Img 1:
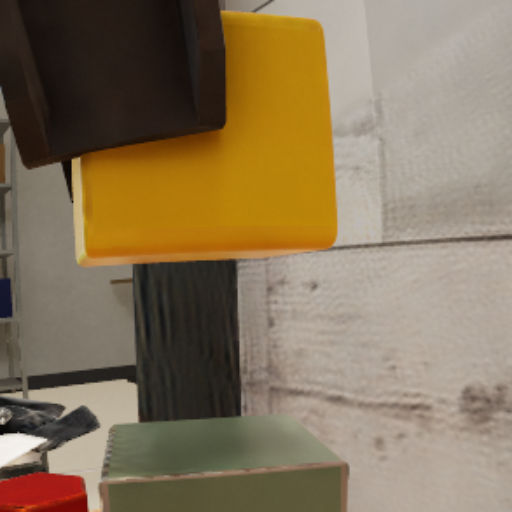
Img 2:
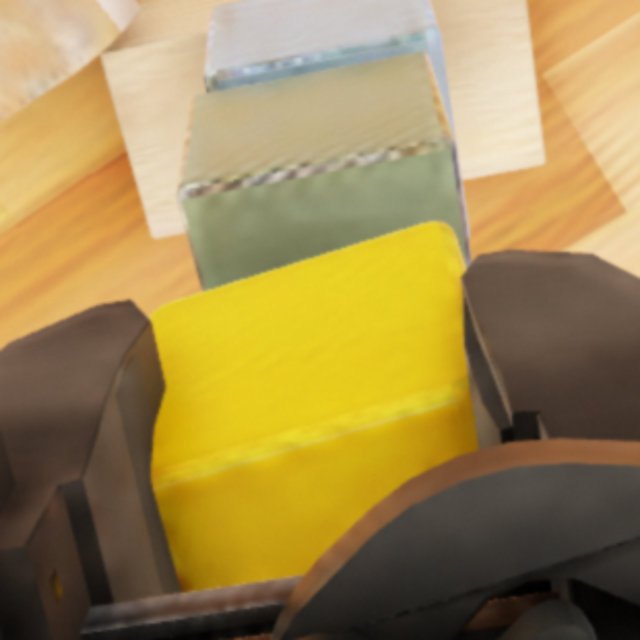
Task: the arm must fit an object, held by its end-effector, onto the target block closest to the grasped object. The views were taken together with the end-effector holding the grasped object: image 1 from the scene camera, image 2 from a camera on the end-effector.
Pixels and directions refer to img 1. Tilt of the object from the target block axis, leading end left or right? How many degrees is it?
1 deg right

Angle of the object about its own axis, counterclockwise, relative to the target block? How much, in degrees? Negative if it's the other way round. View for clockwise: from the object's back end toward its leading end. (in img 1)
+7

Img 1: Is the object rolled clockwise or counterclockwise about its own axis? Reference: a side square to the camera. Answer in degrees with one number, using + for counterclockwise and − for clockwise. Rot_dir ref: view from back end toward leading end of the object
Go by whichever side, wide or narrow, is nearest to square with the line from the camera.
+12

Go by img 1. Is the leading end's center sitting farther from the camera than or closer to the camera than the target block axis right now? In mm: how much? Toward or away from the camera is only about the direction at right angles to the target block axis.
0.3 mm closer

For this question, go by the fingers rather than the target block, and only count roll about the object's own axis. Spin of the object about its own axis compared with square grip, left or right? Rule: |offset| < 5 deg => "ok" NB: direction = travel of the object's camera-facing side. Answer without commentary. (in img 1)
Right
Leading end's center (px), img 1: (192, 257)
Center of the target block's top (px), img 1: (212, 440)
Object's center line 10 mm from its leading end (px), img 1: (188, 182)
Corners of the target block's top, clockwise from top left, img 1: (108, 423), (292, 412), (352, 461), (95, 480)
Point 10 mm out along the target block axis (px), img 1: (209, 367)
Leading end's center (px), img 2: (344, 392)
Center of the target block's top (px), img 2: (338, 287)
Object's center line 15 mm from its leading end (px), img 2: (350, 482)
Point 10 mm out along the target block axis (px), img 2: (342, 332)
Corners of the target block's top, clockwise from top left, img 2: (172, 190), (455, 136), (491, 377), (234, 422)
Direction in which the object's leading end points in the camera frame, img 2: [-0.03, -0.52, 0.86]
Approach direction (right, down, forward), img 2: [-0.03, -0.52, 0.85]
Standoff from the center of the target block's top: 24.6 mm
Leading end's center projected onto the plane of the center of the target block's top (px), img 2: (334, 274)
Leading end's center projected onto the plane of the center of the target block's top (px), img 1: (200, 441)

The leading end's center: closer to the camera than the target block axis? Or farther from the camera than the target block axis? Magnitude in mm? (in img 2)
1.7 mm closer

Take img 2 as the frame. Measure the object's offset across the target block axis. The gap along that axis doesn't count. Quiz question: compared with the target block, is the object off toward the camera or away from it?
Toward it
